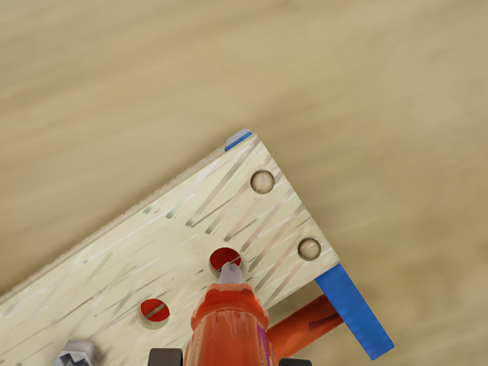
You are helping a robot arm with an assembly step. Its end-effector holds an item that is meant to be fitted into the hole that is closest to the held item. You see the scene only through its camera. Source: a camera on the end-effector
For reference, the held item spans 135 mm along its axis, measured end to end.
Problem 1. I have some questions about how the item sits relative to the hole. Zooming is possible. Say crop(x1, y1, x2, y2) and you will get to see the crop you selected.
crop(170, 220, 270, 320)
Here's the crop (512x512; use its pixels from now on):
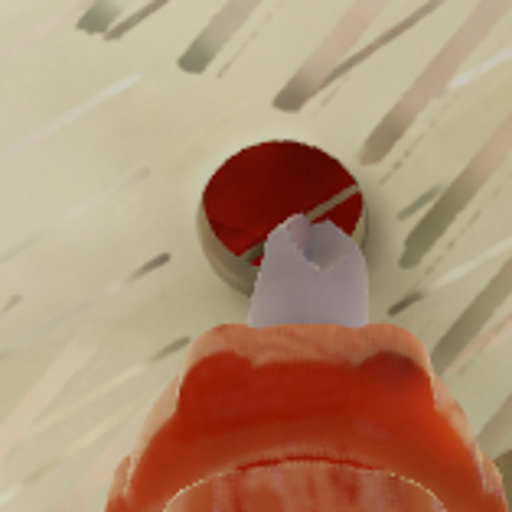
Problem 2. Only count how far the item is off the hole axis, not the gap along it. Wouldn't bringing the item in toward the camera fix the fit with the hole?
Yes
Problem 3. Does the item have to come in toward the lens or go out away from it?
in
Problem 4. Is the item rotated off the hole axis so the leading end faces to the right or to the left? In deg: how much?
right, 0.1°
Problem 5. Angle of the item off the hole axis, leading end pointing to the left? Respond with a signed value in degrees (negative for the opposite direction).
-0.1
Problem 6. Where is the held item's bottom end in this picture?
(307, 239)
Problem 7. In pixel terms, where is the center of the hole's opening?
(281, 222)
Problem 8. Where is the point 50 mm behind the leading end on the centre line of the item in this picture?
(308, 456)
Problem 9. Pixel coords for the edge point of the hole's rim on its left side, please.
(197, 221)
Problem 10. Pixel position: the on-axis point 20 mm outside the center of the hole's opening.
(279, 294)
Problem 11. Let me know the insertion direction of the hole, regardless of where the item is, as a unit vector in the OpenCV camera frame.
[-0.03, -0.13, 0.99]
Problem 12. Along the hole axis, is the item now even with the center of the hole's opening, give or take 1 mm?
yes
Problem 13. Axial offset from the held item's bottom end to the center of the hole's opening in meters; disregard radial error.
0.000 m
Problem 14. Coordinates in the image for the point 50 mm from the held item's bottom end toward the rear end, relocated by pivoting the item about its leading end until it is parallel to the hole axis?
(309, 455)
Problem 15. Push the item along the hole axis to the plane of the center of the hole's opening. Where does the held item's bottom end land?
(307, 238)
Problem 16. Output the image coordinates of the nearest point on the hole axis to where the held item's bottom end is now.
(281, 222)
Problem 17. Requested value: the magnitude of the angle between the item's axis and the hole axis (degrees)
0.1°
